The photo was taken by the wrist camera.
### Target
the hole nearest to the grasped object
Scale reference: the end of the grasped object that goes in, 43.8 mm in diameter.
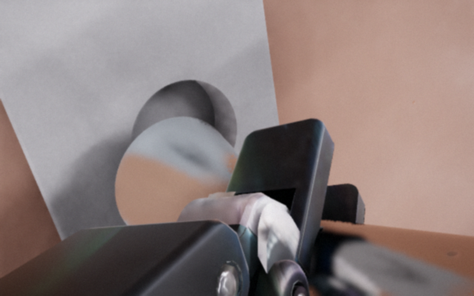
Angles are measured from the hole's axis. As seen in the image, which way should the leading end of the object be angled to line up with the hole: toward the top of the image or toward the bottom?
top
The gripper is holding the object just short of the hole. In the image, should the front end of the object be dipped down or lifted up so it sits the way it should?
up
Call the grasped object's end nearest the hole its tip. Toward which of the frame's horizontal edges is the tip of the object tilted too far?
Toward the bottom edge
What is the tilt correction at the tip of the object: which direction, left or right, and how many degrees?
Right, 3.1°
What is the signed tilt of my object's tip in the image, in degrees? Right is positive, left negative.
-3.1°
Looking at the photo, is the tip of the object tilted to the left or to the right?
To the left.
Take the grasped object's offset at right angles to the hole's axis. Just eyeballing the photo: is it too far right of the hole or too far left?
It's too far left.
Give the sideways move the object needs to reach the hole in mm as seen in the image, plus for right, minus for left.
+15 mm
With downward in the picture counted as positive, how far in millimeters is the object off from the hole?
+6 mm
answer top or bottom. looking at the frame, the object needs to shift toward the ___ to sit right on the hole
top
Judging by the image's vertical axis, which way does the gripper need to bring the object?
Up
